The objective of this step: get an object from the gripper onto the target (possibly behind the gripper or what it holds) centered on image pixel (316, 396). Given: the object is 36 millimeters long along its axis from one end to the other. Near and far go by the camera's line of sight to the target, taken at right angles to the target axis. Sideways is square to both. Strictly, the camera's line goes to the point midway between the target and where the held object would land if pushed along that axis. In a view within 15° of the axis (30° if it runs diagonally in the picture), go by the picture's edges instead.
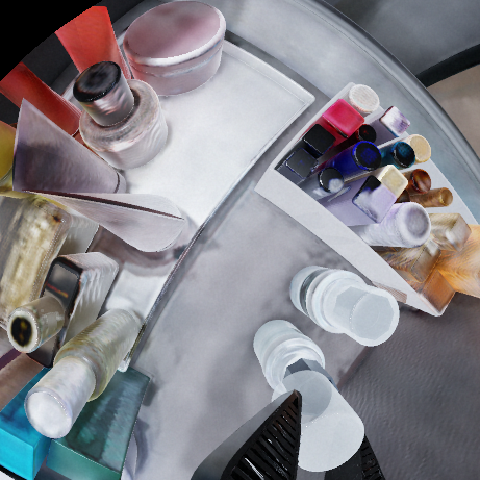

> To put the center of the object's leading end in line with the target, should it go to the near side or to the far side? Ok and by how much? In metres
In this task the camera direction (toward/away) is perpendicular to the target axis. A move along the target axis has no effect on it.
far side, 0.011 m
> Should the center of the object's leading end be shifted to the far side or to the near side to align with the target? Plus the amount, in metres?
far side, 0.011 m
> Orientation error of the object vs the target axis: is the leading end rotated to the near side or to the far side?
near side
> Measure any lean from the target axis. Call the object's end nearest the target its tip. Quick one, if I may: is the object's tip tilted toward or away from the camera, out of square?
Toward
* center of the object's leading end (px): (302, 398)
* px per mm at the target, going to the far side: 1.5
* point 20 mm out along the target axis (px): (331, 415)
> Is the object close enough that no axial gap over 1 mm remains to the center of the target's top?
no
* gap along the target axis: 0.010 m
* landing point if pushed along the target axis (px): (296, 390)
